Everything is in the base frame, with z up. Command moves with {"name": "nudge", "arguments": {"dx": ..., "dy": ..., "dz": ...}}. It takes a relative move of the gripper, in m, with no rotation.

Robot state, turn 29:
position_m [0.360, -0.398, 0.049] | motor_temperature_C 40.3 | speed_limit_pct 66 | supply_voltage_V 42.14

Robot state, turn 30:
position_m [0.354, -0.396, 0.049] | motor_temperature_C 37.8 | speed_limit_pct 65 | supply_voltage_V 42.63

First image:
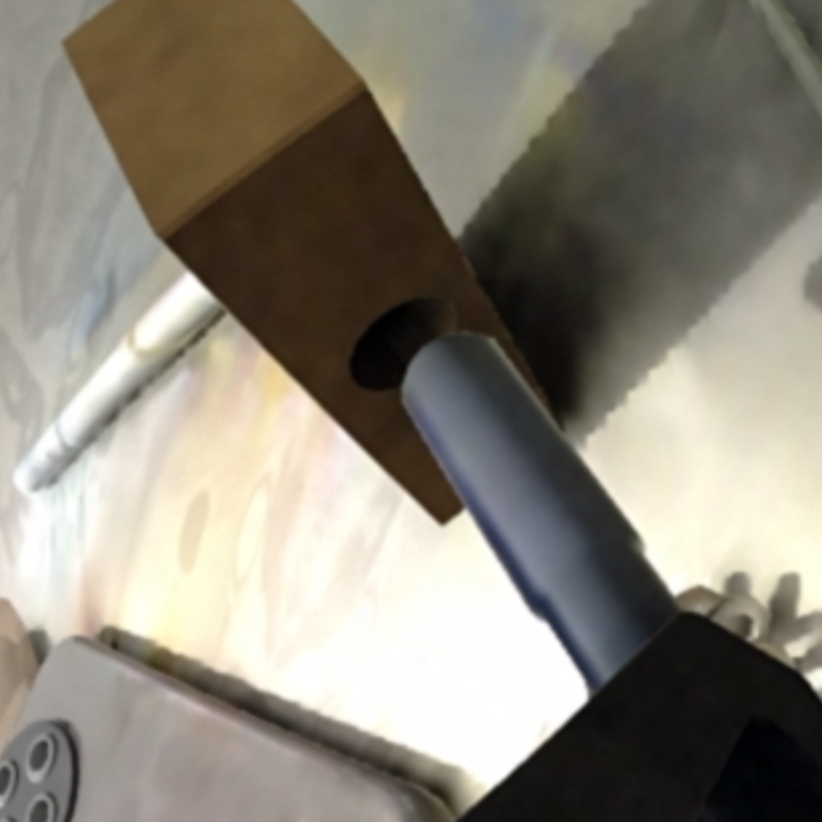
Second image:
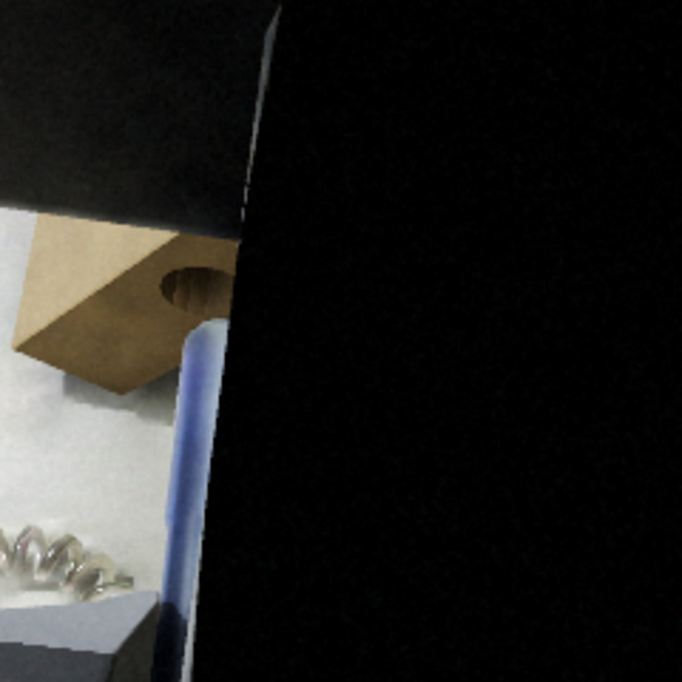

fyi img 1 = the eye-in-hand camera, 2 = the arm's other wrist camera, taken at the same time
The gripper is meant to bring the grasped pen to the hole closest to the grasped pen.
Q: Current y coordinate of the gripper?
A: -0.396 m

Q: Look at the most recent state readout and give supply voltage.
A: 42.63 V

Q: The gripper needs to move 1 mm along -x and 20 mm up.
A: {"name": "nudge", "arguments": {"dx": -0.001, "dy": 0.000, "dz": 0.020}}
